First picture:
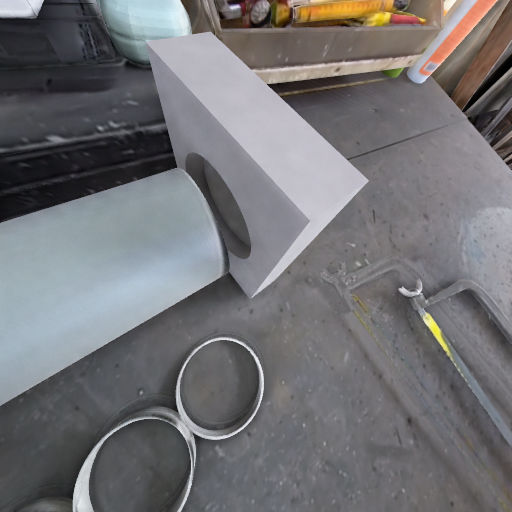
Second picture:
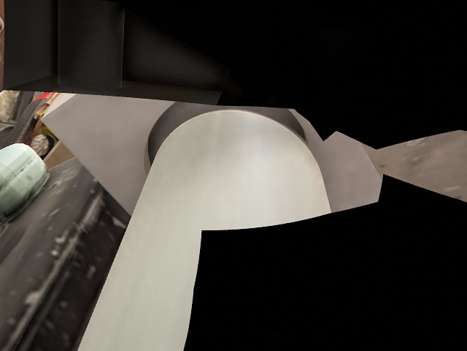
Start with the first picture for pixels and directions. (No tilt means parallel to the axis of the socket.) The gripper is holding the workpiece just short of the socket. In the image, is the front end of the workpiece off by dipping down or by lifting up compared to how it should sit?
down
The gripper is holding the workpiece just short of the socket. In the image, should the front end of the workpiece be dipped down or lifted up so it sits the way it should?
up
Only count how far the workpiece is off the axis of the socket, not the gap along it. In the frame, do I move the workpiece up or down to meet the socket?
up
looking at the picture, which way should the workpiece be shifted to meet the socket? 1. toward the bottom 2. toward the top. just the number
2
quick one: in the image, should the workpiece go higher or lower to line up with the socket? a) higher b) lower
a
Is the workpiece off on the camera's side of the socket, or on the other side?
the other side
